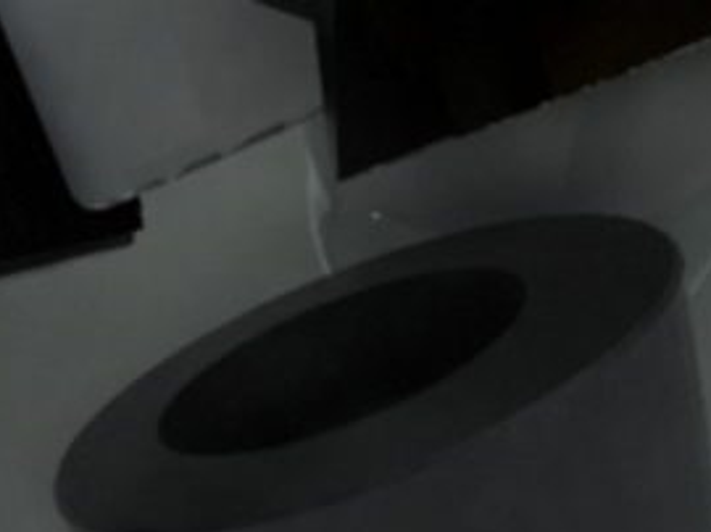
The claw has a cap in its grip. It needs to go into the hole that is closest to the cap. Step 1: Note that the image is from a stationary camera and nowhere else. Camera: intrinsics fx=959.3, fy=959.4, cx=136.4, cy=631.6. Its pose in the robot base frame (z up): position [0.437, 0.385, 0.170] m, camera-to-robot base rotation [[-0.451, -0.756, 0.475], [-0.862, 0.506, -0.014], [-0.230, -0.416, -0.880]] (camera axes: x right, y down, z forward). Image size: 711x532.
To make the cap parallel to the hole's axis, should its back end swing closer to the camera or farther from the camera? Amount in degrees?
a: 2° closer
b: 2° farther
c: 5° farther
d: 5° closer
d
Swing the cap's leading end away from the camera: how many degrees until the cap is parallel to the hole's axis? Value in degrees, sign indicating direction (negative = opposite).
5
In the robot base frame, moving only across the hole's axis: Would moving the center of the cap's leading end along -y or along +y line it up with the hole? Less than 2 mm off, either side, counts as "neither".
neither
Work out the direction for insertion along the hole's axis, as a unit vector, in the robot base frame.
[-0.55, 0.03, -0.83]
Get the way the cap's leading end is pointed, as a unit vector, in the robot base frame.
[-0.61, 0.08, -0.79]
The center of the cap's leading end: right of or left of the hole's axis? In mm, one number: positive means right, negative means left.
0.7
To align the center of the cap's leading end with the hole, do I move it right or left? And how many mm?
left, 0.7 mm
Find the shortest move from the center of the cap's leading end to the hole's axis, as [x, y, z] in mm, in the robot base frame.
[2.4, -0.3, -1.6]
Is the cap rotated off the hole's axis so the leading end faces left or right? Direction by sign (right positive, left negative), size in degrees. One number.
-1
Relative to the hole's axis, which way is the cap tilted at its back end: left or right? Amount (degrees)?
right, 1°
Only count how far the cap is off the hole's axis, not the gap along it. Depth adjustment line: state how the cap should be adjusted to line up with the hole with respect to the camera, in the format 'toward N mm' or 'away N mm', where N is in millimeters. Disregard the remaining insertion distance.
away 2.8 mm
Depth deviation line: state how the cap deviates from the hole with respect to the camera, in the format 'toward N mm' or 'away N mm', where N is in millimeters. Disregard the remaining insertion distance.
toward 2.8 mm
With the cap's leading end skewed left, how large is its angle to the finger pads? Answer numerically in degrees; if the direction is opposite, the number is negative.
0
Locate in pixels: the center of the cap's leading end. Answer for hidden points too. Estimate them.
(260, 136)
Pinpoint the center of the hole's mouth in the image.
(328, 356)
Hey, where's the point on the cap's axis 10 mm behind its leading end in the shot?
(219, 7)
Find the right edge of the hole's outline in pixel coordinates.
(519, 277)
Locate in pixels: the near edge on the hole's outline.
(351, 423)
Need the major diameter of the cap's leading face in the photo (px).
412 px
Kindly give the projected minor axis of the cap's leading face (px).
12 px
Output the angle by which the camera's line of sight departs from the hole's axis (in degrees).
72°
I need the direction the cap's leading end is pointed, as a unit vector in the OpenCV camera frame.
[0.38, 0.83, 0.40]
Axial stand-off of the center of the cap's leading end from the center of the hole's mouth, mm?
20.9 mm
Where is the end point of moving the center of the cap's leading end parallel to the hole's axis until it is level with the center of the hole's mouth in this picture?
(338, 362)
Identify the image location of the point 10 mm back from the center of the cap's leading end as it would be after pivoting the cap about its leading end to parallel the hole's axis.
(216, 8)
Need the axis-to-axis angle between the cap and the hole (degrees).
5°
